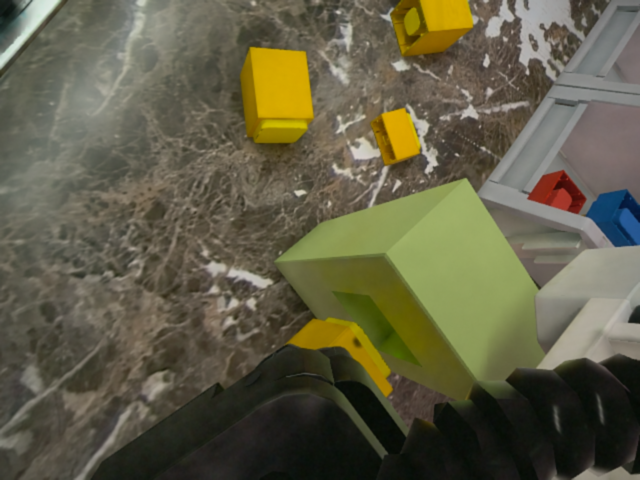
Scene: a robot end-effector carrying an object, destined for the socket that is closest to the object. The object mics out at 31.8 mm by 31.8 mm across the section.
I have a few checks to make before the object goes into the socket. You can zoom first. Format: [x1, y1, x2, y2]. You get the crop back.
[280, 230, 470, 420]
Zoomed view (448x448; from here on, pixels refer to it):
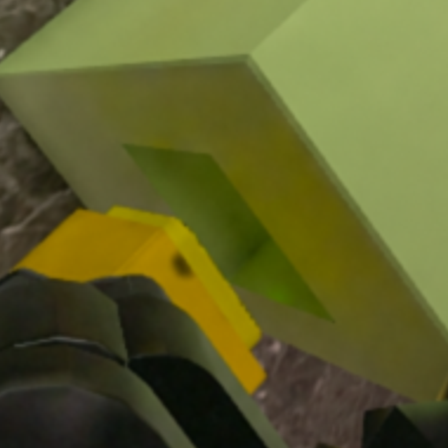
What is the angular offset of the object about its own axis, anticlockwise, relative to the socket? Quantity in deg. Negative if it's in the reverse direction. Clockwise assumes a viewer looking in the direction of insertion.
-2
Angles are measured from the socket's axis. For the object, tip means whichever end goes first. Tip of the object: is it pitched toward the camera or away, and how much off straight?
Away, 4°
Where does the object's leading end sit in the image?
(184, 268)
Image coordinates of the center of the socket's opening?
(219, 225)
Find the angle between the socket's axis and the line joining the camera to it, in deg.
74°
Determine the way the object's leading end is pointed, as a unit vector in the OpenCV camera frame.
[0.71, -0.58, 0.40]
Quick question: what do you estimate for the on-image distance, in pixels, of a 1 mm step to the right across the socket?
5.7
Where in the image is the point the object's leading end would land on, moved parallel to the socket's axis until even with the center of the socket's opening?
(222, 230)
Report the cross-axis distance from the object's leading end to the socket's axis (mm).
1 mm
